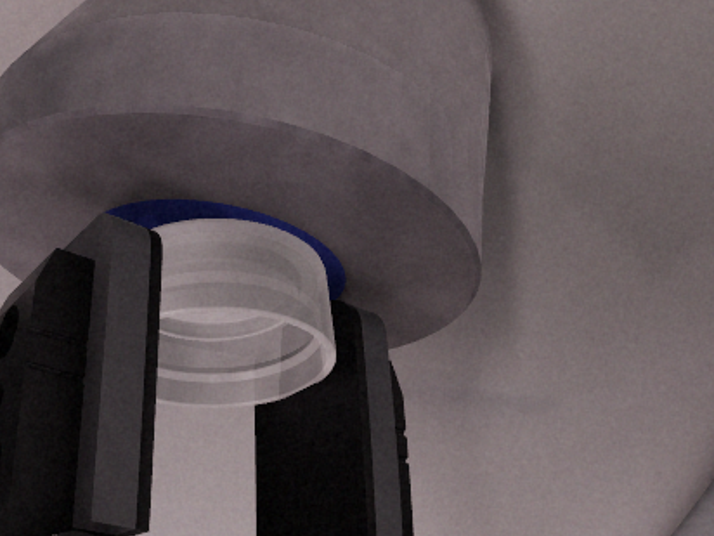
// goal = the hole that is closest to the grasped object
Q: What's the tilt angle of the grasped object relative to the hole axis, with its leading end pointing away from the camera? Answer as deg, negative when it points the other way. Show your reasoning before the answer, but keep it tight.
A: Leading end at (212, 278)
10 mm back along its center line: (213, 344)
If it were straight, that would be at (200, 345)
The difference has a component of 2.8 px closer to the camera
At about 2.43 px/mm, that's 2.8 / 2.43 = 1.2 mm
Its tail end leans asin(1.2 / 10) = 7° that way, so its leading end points farther from the camera
Answer: 7
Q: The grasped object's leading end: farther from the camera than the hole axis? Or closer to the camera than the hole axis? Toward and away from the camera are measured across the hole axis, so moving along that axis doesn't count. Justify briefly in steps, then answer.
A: Leading end at (212, 278), hole at (213, 267)
Gap along the axis ≈ 5.1 mm
Pushed straight in, it lands at (218, 246)
Its miss has a component of 21.3 px closer to the camera
Scale that way ≈ 2.92 px/mm
Offset = 21.3 / 2.92 = 7.3 mm
Answer: closer
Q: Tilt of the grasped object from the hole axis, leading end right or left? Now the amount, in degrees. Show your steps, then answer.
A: Leading end at (212, 278)
10 mm back along its center line: (213, 344)
If it were straight, that would be at (200, 345)
The difference has a component of 12.8 px right
At about 7.46 px/mm, that's 12.8 / 7.46 = 1.7 mm
Its tail end leans asin(1.7 / 10) = 10° that way, so its leading end points left
Answer: left, 10°
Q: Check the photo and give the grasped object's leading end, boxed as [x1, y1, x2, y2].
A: [100, 215, 324, 328]
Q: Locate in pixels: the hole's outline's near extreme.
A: (222, 216)
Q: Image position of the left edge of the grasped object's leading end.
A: (99, 275)
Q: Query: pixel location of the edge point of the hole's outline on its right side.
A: (319, 287)
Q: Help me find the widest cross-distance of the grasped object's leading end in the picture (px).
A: 225 px
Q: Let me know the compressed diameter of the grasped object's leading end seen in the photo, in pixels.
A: 113 px
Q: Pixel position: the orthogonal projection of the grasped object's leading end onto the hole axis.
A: (207, 298)
